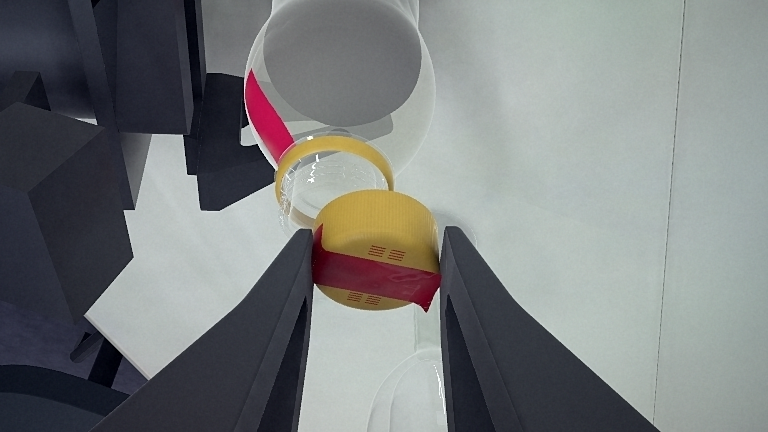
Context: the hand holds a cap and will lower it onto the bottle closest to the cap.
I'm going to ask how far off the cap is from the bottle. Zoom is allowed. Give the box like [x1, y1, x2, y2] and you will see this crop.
[210, 70, 550, 410]
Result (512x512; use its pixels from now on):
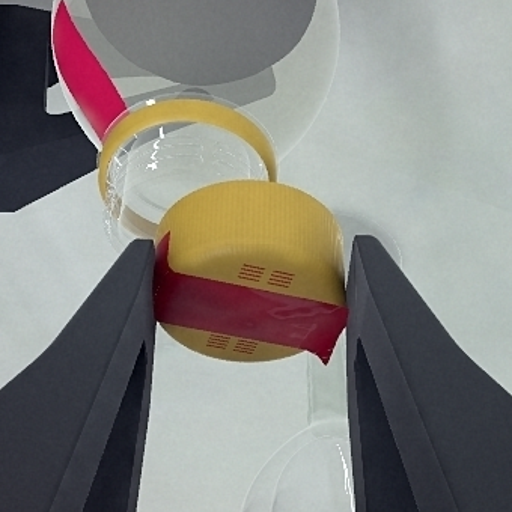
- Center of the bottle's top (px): [184, 233]
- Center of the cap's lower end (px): [249, 246]
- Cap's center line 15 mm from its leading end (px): [247, 323]
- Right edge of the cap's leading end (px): [342, 250]
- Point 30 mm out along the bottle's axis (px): [173, 383]
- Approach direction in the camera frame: [-0.01, -0.68, 0.73]
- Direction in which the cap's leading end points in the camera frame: [0.00, -0.73, 0.69]
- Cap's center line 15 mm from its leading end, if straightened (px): [249, 318]
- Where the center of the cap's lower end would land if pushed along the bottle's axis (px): [249, 226]
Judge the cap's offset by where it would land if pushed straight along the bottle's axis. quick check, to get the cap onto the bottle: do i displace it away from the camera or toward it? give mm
away from the camera, 2.1 mm
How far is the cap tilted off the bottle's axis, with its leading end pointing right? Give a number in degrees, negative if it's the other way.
1
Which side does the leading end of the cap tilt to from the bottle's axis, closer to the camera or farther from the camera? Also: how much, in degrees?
Closer, 4°
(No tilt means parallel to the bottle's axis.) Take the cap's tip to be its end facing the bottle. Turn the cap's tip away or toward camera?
away
